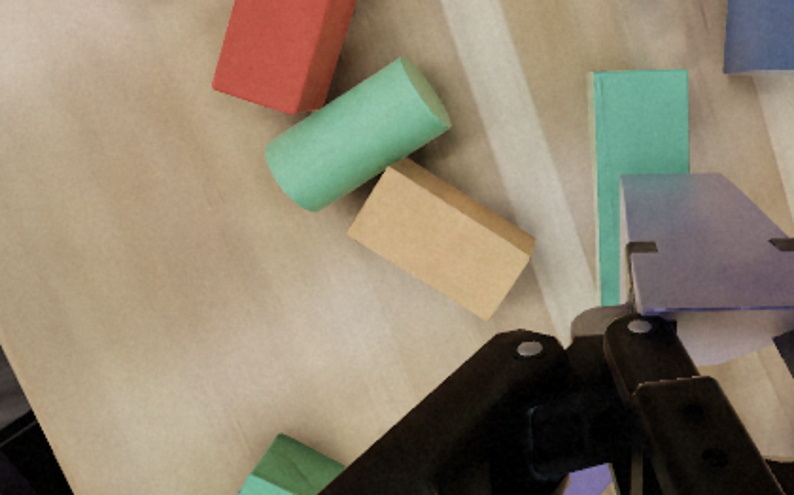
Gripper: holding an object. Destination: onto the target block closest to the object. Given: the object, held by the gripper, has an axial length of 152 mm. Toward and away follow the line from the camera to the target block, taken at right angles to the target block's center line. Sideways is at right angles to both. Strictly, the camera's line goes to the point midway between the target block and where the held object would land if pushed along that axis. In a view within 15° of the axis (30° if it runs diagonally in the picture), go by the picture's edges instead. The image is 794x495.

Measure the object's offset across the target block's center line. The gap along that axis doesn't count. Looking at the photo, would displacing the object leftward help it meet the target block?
Yes

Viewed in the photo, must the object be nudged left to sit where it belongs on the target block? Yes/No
Yes

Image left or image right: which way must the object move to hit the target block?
Image left
